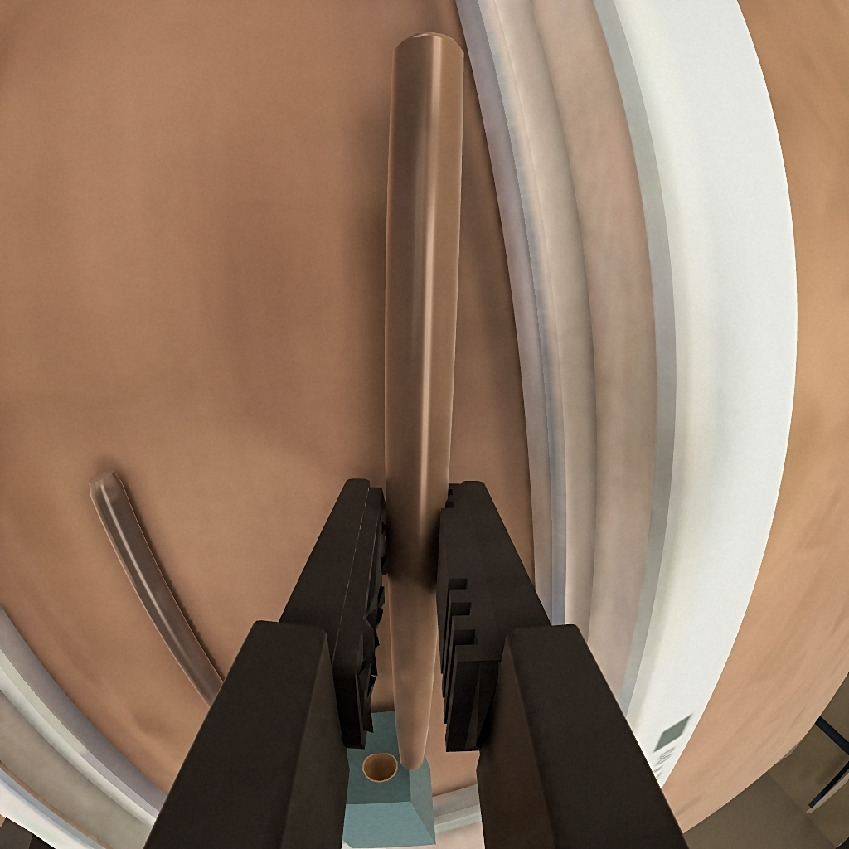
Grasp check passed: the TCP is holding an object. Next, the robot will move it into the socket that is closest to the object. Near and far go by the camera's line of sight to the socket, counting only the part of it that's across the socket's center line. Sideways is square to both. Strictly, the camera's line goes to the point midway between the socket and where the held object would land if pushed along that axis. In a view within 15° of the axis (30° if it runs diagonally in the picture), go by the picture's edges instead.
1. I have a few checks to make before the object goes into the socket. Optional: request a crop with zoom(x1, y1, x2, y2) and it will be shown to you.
zoom(330, 670, 480, 820)
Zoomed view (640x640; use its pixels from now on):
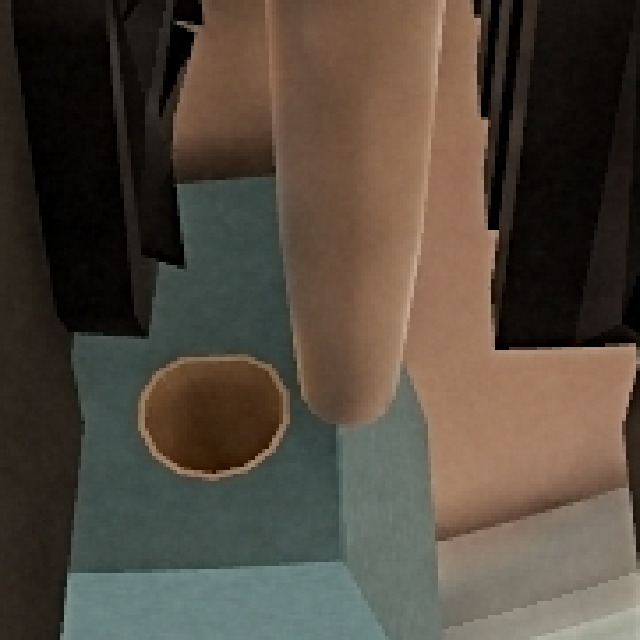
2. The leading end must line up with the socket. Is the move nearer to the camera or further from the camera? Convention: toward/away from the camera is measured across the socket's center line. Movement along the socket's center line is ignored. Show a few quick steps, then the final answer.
Leading end at (347, 396), socket at (211, 413)
Gap along the axis ≈ 3.0 mm
Pushed straight in, it lands at (357, 416)
Its miss has a component of 59.0 px nearer to the camera
Scale that way ≈ 13.27 px/mm
Offset = 59.0 / 13.27 = 4.4 mm
=> Further
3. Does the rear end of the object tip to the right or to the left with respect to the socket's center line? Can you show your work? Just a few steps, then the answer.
Leading end at (347, 396)
30 mm back along its center line: (351, 129)
If it were straight, that would be at (235, 136)
The difference has a component of 107.0 px to the right
At about 20.12 px/mm, that's 107.0 / 20.12 = 5.3 mm
Its rear end leans asin(5.3 / 30) = 10° that way, so its leading end points to the left
=> Right
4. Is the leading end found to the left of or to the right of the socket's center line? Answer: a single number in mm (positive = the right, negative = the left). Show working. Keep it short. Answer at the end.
Leading end at (347, 396), socket at (211, 413)
Gap along the axis ≈ 3.0 mm
Pushed straight in, it lands at (357, 416)
Its miss has a component of 128.0 px to the right
Scale that way ≈ 16.01 px/mm
Offset = 128.0 / 16.01 = 8.0 mm
=> 8.0
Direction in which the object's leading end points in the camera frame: [-0.03, 0.95, 0.32]
